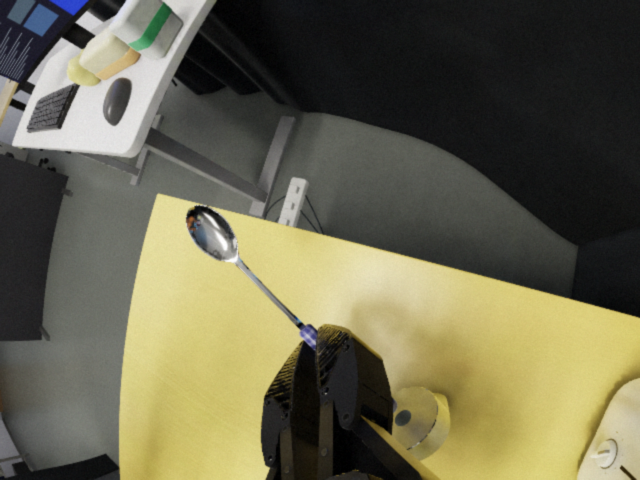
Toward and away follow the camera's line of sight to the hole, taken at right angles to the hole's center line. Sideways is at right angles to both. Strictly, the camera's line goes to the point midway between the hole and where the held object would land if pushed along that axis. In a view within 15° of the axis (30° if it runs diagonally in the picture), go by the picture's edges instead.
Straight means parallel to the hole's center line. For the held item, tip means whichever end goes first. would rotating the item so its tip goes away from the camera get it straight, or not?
yes
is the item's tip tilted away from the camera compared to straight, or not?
no
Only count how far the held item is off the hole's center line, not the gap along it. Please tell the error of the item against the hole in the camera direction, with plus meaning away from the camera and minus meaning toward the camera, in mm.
+6.0 mm
